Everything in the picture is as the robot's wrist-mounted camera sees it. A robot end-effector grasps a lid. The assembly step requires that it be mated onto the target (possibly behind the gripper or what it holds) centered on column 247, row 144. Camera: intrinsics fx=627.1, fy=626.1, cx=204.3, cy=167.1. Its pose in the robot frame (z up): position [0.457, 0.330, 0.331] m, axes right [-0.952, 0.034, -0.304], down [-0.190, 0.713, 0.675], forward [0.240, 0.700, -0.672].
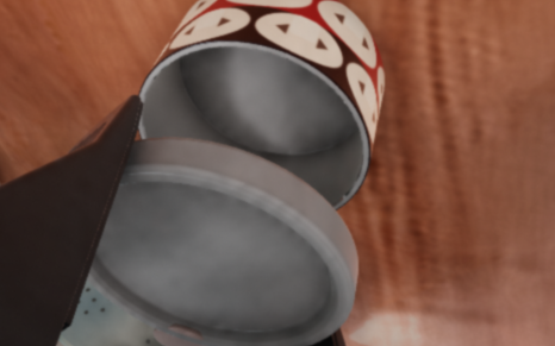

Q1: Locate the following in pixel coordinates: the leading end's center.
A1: (211, 242)
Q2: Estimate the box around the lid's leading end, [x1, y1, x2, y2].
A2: [76, 135, 359, 322]
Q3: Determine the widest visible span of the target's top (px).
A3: 243
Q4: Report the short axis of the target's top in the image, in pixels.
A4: 176
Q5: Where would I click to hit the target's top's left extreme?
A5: (135, 100)
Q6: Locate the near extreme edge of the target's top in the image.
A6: (284, 49)
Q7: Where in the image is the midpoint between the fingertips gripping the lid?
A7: (221, 208)
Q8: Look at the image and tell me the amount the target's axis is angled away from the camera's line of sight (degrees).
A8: 44
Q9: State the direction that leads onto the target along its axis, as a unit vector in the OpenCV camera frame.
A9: [0.30, -0.67, 0.67]
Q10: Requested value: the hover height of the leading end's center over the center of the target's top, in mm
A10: 32
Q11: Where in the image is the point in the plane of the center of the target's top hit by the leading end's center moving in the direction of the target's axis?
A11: (246, 152)
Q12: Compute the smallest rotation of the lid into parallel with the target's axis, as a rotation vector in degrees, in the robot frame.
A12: [2, 1, 0]
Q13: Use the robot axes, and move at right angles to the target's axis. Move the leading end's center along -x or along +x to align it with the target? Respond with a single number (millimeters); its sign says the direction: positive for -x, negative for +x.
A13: 0
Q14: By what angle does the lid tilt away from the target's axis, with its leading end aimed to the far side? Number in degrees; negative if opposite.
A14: -2
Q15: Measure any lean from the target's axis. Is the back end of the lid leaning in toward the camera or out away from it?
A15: away
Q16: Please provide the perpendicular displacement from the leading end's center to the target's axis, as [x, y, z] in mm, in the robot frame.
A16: [-0.2, -3.2, 0.0]
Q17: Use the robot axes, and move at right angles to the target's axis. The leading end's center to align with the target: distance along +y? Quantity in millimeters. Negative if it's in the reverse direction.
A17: -3
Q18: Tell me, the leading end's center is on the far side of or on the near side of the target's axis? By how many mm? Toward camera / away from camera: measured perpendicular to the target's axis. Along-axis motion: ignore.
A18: 3 mm to the far side
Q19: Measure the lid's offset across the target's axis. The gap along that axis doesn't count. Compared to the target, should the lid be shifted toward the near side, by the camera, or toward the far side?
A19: Toward the near side, 3 mm.
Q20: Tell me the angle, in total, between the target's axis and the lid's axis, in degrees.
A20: 3
